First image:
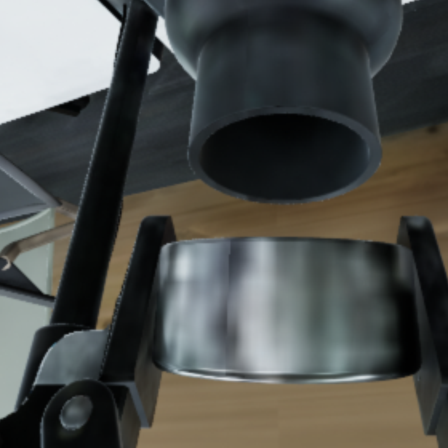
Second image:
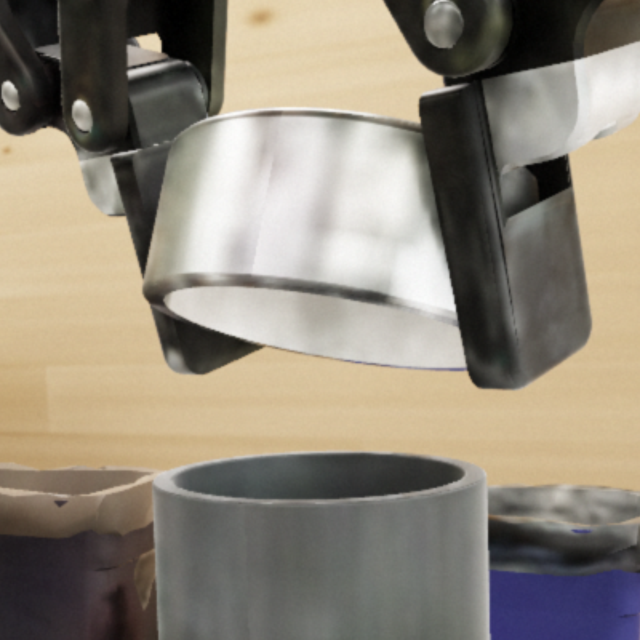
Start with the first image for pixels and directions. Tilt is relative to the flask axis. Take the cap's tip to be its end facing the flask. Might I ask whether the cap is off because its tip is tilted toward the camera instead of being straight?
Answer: Yes
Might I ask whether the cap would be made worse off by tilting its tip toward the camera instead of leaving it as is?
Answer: Yes
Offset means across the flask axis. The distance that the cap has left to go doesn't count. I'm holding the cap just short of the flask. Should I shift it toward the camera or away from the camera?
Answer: I should shift it toward the camera.
